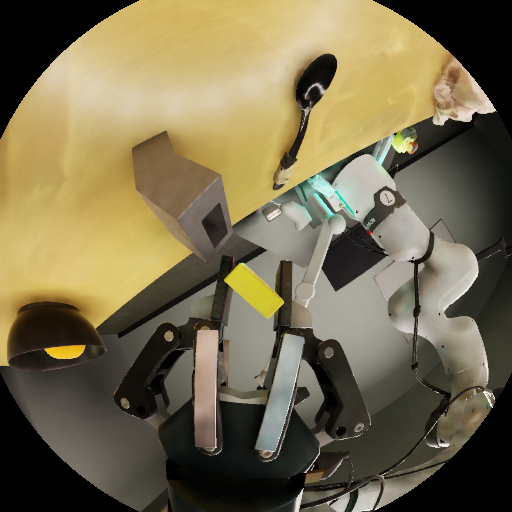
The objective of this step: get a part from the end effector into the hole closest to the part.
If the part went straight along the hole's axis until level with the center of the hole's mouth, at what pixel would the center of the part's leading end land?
[205, 249]
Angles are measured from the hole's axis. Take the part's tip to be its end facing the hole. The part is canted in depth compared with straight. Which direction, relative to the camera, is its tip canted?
Toward the camera
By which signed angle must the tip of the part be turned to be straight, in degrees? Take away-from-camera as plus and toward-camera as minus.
+8.3°
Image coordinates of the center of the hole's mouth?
[216, 227]
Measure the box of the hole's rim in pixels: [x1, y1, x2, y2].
[201, 201, 228, 249]
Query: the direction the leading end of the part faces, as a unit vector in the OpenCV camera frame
[-0.73, -0.68, 0.05]
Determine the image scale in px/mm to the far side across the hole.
0.8
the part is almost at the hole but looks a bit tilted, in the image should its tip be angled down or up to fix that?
its tip should be angled down.
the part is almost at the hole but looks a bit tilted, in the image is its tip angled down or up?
its tip is angled up.
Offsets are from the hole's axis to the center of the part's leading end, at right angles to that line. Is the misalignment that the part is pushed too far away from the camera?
Yes
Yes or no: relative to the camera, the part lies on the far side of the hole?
Yes
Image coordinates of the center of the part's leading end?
[234, 269]
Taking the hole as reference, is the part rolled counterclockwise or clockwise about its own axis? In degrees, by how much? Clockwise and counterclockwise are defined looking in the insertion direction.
counterclockwise, 13.5°
